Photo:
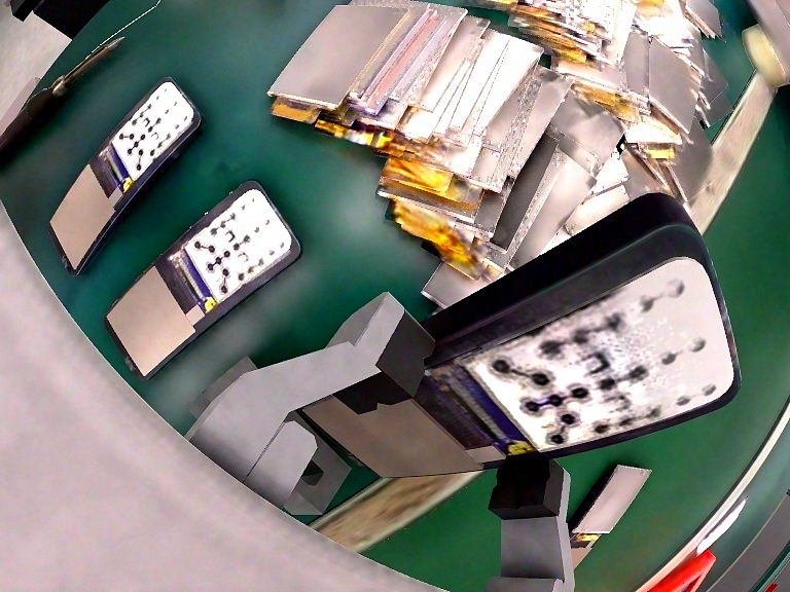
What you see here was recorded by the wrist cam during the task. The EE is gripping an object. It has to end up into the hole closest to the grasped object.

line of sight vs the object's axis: 31°

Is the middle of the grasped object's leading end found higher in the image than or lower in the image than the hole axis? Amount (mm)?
lower, 6 mm

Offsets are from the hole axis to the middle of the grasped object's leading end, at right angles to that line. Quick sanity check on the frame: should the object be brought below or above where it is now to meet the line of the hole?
Above

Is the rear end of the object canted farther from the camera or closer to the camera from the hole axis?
closer

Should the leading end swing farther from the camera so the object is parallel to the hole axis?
no

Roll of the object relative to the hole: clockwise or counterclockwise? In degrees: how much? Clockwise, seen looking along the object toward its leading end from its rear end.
counterclockwise, 5°

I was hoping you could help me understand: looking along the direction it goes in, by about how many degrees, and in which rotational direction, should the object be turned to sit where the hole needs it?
5° clockwise
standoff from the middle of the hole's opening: 29 mm
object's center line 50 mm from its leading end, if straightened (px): (434, 400)
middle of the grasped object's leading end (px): (338, 436)

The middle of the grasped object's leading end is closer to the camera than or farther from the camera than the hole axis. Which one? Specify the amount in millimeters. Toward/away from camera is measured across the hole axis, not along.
farther, 10 mm

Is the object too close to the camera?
No.
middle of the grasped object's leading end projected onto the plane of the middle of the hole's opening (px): (302, 447)
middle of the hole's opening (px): (279, 441)

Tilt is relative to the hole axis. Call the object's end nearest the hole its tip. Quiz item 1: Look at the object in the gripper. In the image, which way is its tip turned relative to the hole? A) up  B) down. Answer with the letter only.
A

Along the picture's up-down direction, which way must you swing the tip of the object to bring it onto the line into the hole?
Downward
